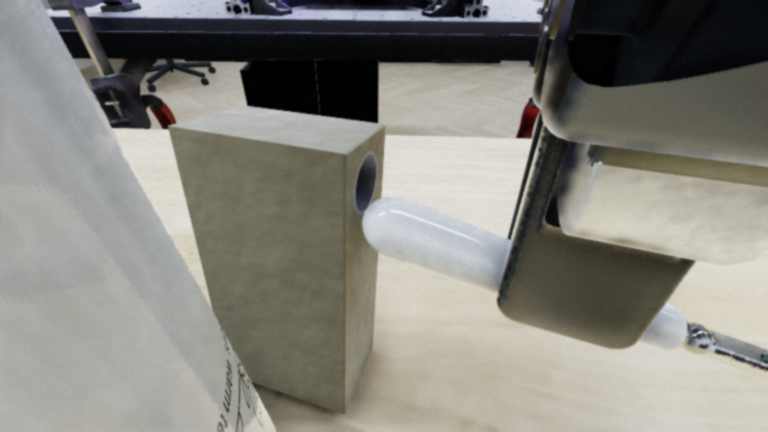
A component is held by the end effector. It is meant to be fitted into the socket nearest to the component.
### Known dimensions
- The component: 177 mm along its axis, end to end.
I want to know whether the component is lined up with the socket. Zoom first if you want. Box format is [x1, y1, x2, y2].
[310, 80, 590, 360]
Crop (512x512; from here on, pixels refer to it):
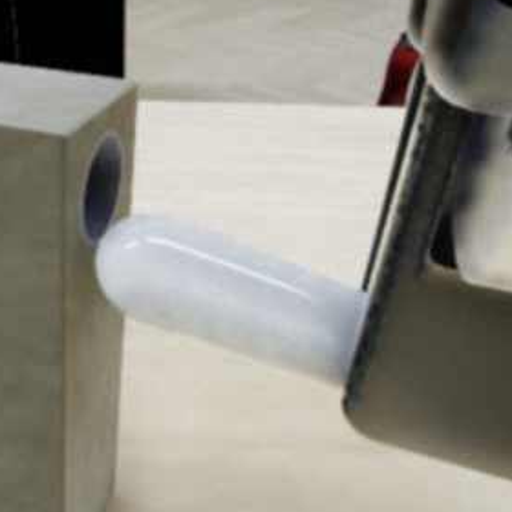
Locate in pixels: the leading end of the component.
(100, 246)
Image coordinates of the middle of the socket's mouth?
(103, 189)
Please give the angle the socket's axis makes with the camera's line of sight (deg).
73 deg
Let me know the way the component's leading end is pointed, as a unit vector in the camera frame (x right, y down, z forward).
[-0.92, -0.33, 0.22]
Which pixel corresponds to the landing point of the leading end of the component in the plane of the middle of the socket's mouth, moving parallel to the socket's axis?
(78, 242)
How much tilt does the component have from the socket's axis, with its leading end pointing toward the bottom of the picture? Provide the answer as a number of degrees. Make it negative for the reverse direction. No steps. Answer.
-9
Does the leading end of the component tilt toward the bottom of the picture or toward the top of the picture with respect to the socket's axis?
up
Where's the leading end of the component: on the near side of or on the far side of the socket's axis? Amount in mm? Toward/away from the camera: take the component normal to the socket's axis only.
near side, 6.0 mm
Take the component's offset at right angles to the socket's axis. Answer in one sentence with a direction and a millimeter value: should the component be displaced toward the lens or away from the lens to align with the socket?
It should be displaced 6.0 mm away from the lens.
